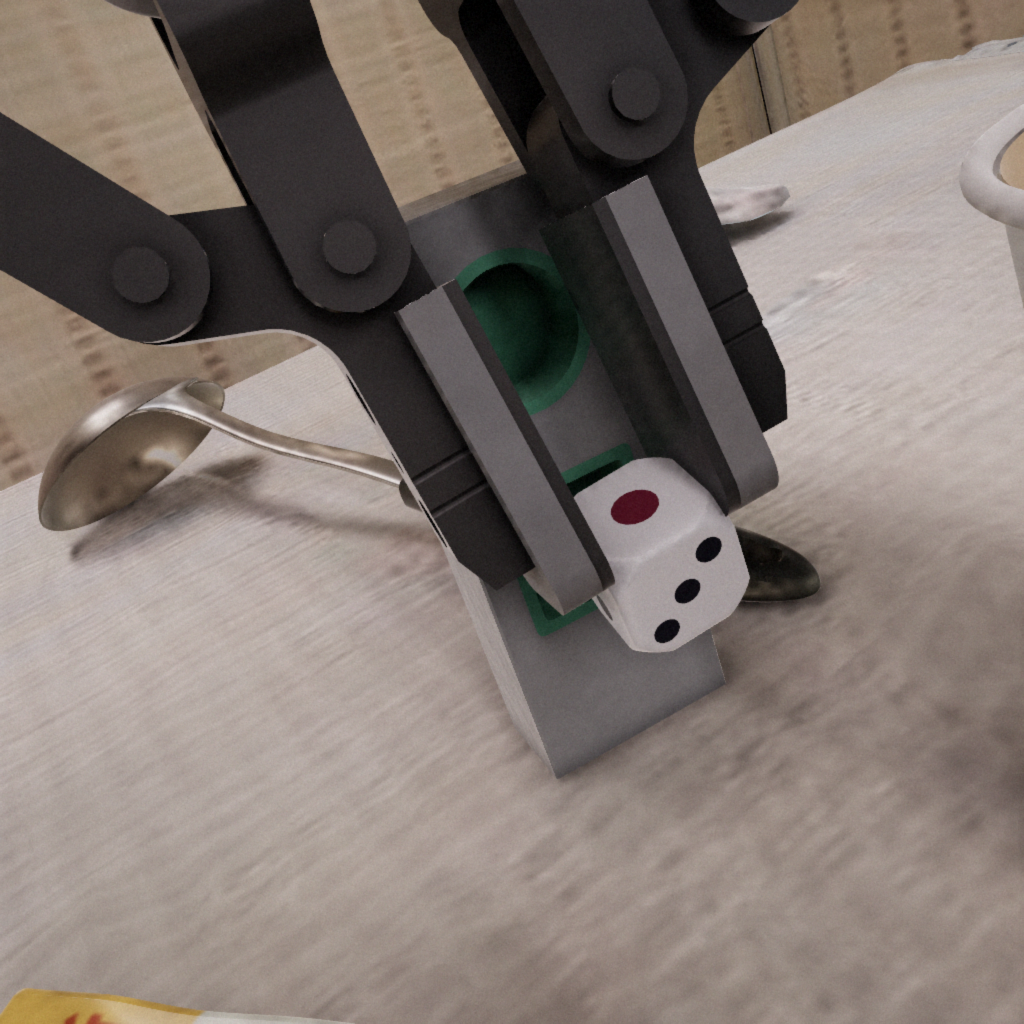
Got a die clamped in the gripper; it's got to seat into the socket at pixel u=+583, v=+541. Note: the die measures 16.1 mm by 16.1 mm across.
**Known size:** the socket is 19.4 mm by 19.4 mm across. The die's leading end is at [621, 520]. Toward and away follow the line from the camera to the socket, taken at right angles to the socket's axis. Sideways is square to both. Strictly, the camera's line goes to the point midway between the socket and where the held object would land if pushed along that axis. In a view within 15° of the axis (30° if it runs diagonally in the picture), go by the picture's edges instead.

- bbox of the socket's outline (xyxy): [506, 457, 654, 623]
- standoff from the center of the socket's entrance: 22 mm
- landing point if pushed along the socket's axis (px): [549, 477]
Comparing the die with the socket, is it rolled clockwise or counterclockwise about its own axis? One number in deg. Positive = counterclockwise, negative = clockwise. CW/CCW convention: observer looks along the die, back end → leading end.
+8
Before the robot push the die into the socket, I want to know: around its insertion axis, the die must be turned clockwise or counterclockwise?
Clockwise
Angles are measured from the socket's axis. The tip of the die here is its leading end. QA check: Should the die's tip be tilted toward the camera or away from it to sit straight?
The tip should be tilted 9° away from the camera.
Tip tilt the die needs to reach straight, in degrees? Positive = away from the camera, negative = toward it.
+9°
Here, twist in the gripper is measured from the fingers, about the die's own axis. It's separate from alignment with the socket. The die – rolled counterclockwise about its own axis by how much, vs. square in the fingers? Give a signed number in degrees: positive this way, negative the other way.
+1
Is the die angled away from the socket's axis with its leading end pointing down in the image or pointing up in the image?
up
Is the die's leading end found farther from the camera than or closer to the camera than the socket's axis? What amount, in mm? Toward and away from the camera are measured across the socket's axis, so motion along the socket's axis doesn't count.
closer, 11 mm
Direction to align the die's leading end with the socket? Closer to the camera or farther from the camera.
farther
